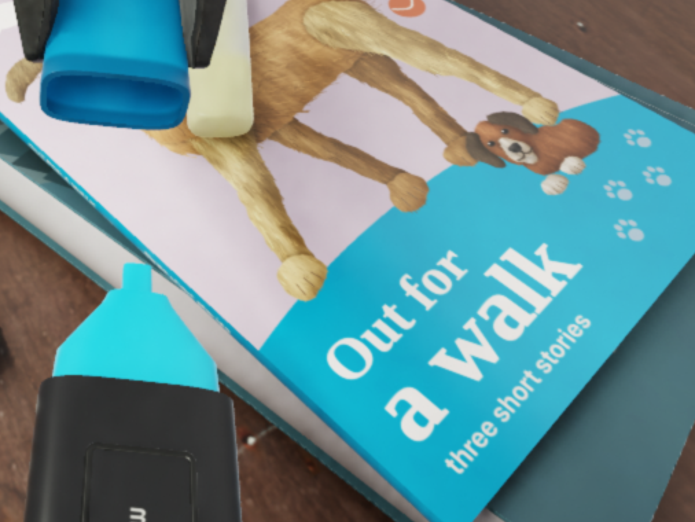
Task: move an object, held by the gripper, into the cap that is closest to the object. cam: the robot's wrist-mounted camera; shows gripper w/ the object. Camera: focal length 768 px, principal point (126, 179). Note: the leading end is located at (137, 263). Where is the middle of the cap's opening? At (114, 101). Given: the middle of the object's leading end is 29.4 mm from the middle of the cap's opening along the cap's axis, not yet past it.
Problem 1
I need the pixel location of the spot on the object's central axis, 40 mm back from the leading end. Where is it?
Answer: (131, 511)

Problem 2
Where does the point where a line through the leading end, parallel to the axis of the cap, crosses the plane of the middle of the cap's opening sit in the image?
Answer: (137, 130)

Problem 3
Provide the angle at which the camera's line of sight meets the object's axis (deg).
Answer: 50.9 deg

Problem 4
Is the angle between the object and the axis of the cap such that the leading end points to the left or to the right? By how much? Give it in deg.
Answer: Right, 1.2 deg

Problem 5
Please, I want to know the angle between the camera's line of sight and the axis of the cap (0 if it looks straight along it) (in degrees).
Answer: 45.5 deg

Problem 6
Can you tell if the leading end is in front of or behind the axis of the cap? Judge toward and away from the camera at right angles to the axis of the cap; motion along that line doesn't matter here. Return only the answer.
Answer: Behind

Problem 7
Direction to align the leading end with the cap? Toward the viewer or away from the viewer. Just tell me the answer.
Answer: Toward

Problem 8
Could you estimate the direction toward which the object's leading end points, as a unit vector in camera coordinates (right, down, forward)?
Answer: [0.03, -0.70, 0.71]

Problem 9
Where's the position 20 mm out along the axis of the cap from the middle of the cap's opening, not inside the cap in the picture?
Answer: (112, 189)

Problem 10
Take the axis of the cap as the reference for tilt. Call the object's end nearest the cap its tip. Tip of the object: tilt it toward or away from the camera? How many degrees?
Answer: Toward, 6.7°

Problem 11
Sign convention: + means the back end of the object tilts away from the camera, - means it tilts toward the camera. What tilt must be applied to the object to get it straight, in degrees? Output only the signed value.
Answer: +6.7
